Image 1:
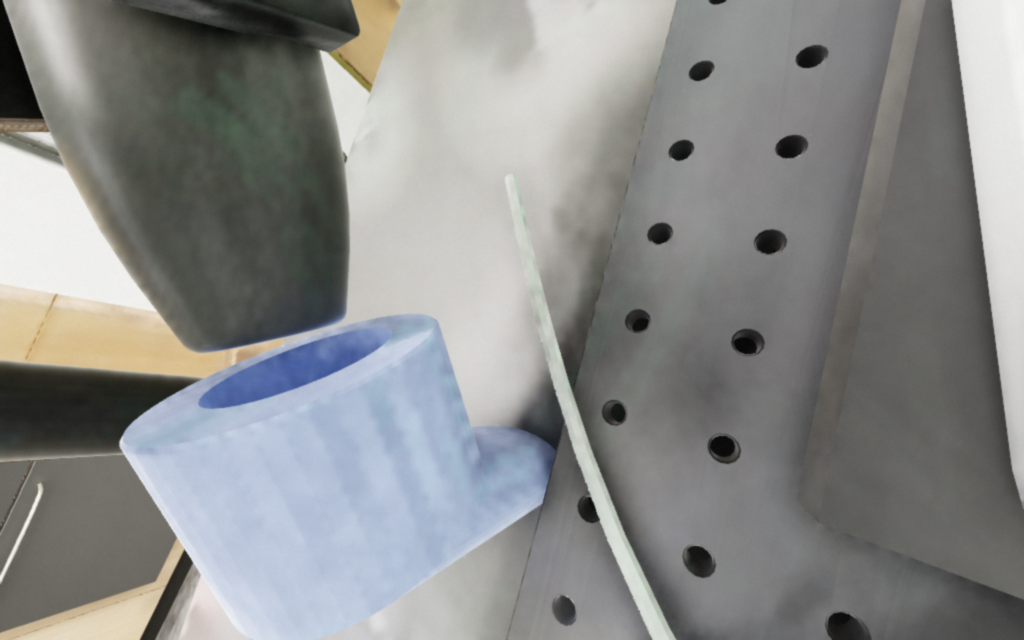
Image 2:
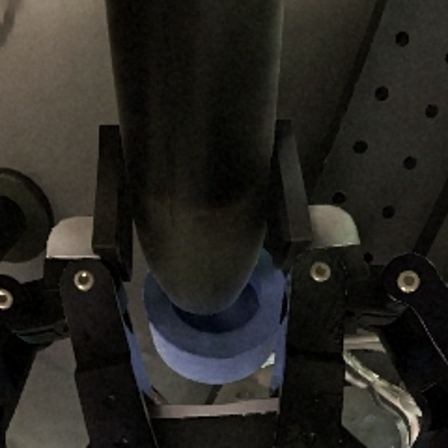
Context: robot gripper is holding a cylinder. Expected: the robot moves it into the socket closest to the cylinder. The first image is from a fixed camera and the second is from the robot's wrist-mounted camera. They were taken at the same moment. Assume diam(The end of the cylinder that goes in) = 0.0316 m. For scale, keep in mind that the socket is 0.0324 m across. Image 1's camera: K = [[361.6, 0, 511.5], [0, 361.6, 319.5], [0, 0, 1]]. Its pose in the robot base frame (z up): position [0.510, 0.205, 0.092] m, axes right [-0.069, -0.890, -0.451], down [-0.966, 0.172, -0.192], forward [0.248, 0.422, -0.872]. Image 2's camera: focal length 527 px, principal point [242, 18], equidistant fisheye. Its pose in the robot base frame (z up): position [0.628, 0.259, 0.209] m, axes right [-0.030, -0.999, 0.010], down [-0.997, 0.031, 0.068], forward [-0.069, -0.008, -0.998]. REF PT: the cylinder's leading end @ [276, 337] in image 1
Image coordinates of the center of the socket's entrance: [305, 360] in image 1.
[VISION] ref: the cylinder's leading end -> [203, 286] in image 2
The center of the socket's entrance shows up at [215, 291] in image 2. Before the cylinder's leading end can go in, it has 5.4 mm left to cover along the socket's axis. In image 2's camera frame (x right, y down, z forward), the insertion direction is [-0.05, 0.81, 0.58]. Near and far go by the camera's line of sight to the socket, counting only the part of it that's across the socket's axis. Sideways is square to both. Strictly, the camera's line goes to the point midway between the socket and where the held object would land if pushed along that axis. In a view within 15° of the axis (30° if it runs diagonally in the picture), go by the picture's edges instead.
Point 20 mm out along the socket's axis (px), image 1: [259, 255]
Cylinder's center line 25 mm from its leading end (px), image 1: [237, 201]
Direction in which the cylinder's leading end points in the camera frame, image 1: [0.19, 0.97, 0.13]
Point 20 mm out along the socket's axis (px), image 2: [215, 266]
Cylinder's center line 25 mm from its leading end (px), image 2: [201, 242]
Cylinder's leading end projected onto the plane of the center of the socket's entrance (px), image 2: [203, 293]
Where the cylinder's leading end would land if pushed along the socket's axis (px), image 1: [288, 363]

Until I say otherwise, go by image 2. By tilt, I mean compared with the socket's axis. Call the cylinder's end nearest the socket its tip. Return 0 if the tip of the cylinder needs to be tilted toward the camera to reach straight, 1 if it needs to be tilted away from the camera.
1

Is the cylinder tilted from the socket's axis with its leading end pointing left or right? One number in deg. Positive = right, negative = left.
0.8

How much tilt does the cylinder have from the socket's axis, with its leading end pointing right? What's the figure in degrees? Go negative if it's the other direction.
0.8

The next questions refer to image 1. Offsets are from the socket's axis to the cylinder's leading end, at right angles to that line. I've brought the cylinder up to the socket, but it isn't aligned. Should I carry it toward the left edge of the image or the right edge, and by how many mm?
The right edge, 2.7 mm

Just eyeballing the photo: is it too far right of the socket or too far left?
It's too far left.

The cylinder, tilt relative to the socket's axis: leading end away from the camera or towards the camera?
Towards

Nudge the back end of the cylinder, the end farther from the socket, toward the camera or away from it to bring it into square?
Toward the camera
